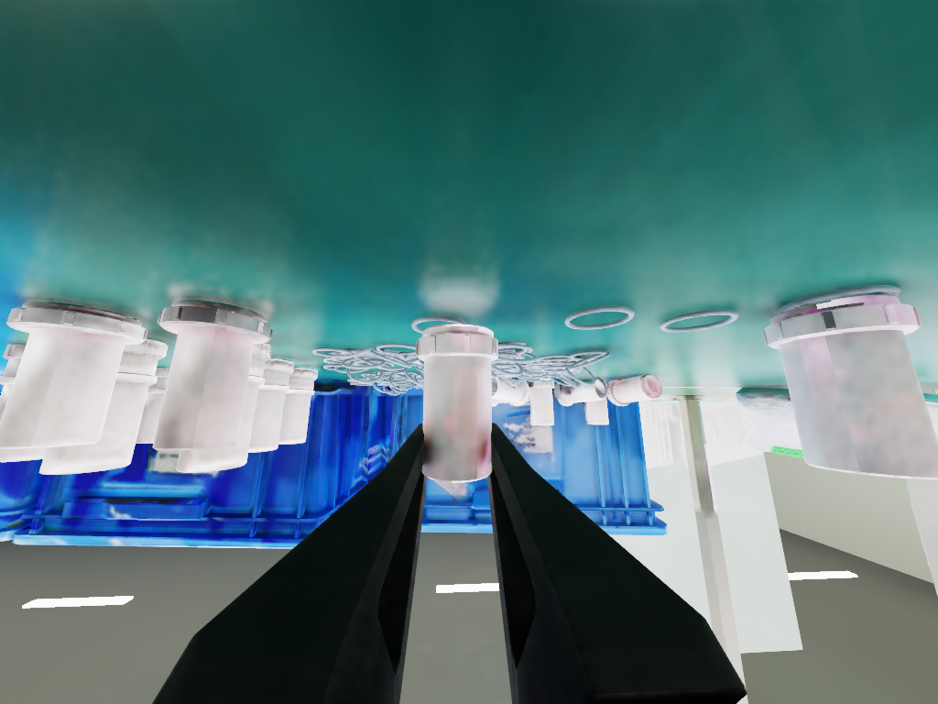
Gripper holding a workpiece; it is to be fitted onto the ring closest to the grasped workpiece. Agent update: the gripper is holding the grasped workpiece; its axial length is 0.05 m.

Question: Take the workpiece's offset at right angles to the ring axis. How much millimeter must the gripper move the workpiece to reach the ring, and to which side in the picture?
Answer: 7.1 mm to the left
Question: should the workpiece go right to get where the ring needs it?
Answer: no
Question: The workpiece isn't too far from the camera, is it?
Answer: No, it isn't.
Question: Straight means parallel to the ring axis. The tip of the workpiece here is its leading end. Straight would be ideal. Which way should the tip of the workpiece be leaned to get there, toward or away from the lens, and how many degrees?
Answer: Away from the lens, 4°
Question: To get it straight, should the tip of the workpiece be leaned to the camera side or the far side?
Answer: Lean it 4° to the far side.
